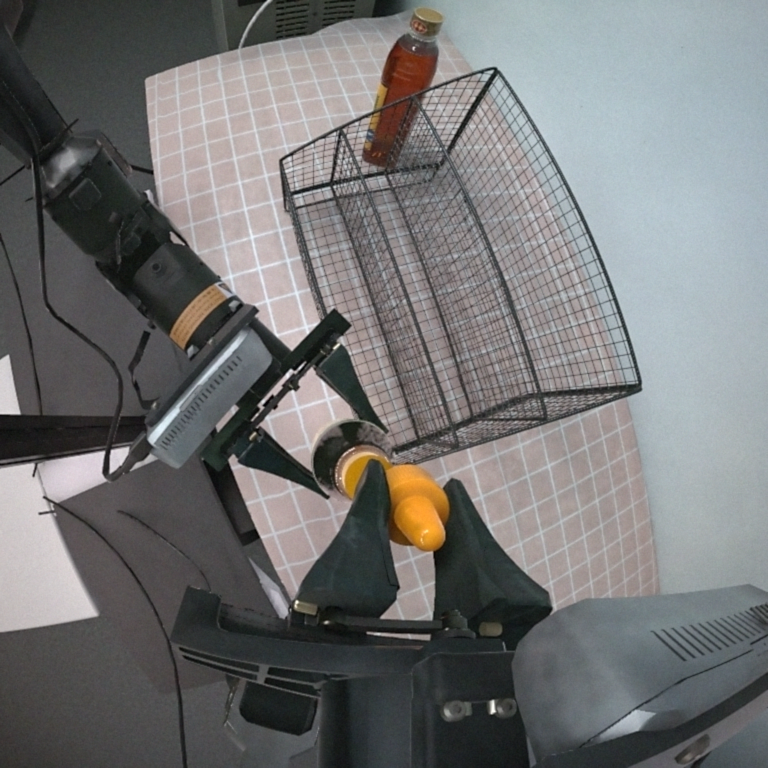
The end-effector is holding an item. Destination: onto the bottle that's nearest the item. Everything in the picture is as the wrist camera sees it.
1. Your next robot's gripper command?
Tilt the item's back end 3° right and 7° toward the top of the picture, pivoting on its leading end. Move the item 12.3 mm left and 5.3 mm toward the top of the picture. Then slide it straight on.

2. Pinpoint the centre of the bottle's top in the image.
[370, 480]

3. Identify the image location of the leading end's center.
[404, 498]

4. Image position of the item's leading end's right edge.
[438, 496]

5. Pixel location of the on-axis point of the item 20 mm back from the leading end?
[414, 514]

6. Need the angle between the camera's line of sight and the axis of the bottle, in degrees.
13

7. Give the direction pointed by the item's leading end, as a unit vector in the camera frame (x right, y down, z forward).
[-0.14, -0.04, 0.99]

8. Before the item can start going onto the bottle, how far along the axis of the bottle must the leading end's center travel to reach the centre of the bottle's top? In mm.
Hard to tell when looking along the axis: about 2 to 23 mm. A look from the side would settle it.

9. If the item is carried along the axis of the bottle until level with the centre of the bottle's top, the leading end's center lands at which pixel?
[395, 490]
